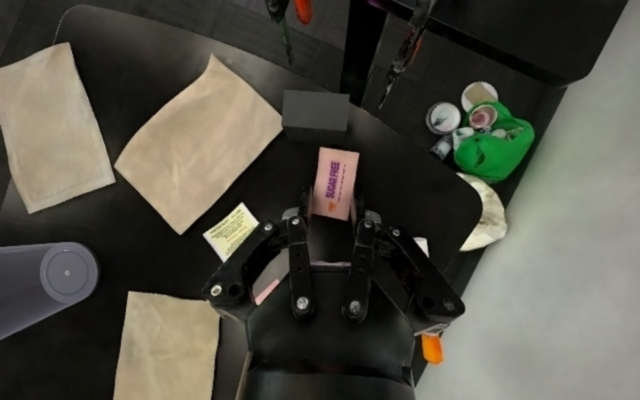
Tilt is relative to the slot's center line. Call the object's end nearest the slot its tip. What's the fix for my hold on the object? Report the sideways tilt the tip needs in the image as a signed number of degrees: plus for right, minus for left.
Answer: -4.1°

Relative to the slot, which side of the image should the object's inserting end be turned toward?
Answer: Left

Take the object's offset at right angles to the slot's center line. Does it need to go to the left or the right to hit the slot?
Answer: left
